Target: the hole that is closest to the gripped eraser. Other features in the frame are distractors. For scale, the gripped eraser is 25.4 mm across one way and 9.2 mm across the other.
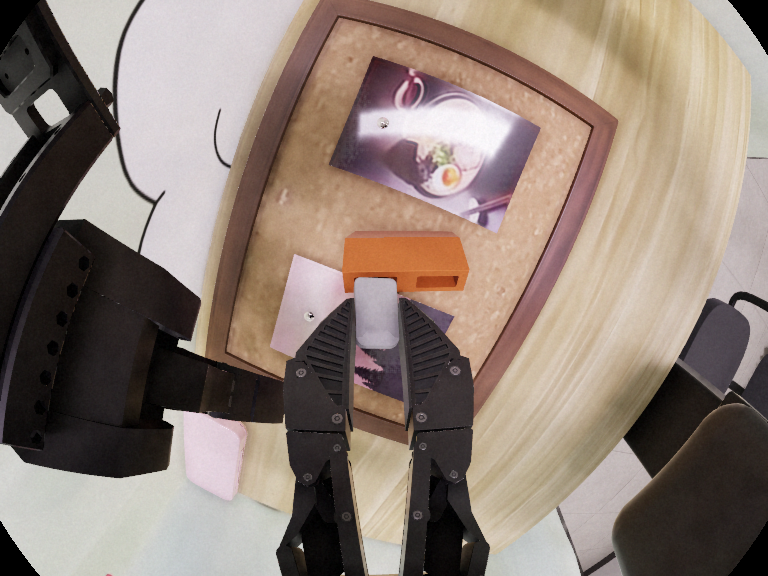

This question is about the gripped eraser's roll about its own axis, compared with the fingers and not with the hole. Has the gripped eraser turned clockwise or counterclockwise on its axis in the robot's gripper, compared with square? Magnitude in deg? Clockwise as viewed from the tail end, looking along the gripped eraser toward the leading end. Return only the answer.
Clockwise, 8 degrees
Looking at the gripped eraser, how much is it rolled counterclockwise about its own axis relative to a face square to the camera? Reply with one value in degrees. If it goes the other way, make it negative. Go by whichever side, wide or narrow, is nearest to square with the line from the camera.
-9
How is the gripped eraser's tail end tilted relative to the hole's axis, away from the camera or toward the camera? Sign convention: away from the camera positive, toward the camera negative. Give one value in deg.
8
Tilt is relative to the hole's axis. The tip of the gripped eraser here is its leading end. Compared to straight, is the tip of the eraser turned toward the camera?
Yes
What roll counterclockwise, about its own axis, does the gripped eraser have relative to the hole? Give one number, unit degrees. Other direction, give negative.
-8
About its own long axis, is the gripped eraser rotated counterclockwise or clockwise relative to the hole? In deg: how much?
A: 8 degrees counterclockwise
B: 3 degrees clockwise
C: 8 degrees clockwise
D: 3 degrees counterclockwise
C
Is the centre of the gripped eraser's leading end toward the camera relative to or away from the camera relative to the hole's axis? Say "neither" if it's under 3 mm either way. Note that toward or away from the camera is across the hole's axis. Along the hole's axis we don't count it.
Toward
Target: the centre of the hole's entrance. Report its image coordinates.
[375, 282]
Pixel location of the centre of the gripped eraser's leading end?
[374, 281]
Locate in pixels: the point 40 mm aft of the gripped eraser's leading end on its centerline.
[377, 341]
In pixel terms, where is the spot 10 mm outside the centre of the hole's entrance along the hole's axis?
[376, 295]
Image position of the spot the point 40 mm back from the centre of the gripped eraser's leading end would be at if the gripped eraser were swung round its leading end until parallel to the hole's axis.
[375, 337]
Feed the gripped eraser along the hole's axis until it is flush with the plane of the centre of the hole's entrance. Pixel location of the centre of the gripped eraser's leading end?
[374, 276]
